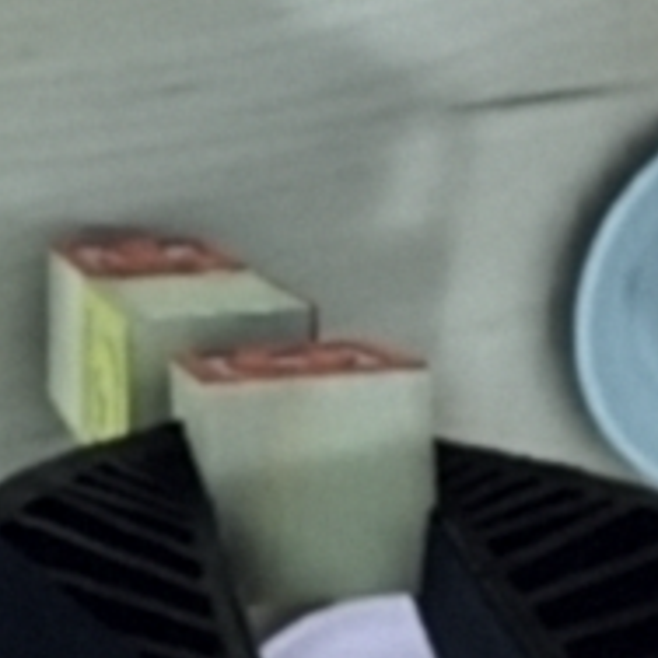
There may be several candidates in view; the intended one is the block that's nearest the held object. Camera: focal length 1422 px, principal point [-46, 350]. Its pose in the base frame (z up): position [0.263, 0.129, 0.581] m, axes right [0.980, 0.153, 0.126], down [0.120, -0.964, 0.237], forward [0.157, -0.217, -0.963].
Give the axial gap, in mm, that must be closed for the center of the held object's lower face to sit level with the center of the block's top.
7.3 mm

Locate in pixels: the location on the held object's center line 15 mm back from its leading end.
[296, 466]

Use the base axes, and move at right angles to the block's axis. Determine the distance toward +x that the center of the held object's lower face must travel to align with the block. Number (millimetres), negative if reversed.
-6.3

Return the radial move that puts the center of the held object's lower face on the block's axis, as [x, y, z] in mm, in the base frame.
[-6.3, 3.6, 0.0]

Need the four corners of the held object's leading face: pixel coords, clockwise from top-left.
[169, 353], [366, 338], [374, 538], [181, 552]

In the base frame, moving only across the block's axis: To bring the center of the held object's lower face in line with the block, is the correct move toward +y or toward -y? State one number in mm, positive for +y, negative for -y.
3.6

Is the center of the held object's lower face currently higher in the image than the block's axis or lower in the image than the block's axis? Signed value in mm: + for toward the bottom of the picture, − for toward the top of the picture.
4.5

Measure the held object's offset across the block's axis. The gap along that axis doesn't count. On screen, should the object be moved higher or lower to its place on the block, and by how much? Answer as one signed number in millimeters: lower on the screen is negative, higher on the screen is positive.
+4.5 mm

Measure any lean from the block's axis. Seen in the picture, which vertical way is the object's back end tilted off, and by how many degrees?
Up, 7°

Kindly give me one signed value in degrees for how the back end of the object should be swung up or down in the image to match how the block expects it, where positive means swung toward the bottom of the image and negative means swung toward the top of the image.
+7°

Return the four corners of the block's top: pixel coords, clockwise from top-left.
[125, 319], [318, 307], [313, 486], [127, 501]

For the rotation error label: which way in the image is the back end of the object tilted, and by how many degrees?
Left, 7°

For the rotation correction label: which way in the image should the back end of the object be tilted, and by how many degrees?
Right, 7°

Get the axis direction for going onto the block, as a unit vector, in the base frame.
[0.00, 0.00, -1.00]

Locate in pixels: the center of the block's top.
[221, 405]

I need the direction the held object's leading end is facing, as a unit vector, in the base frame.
[0.15, -0.10, -0.98]

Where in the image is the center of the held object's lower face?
[272, 446]

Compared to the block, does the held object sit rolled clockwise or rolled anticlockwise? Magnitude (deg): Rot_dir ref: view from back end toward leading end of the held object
2 degrees anticlockwise

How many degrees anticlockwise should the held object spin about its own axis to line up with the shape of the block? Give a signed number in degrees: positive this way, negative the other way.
-2

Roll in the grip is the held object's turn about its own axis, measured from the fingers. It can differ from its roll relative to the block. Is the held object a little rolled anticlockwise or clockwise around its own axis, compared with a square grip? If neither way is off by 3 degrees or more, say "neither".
anticlockwise

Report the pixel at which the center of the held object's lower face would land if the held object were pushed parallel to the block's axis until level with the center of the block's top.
[256, 432]
